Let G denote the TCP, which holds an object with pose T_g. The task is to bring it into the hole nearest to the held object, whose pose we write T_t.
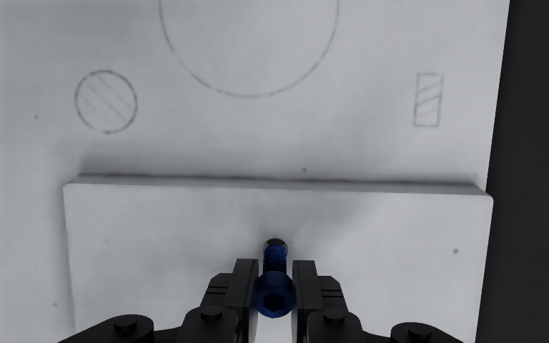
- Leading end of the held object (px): (274, 252)
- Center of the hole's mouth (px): (275, 250)
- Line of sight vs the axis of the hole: 23°
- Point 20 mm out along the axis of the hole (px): (273, 274)
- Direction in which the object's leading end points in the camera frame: [0.01, -0.39, 0.92]
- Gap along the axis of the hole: 2 mm
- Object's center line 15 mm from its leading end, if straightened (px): (273, 270)
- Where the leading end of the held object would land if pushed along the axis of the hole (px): (275, 250)
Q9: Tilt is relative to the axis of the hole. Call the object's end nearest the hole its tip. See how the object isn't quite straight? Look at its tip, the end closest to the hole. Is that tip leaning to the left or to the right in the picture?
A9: Left
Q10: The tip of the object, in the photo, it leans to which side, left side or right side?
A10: left
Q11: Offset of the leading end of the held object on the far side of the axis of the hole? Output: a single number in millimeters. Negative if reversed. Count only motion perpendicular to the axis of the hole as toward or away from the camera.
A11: 0
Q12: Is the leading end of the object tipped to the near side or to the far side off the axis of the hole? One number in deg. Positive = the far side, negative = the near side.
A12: -9
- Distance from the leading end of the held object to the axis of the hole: 0 mm
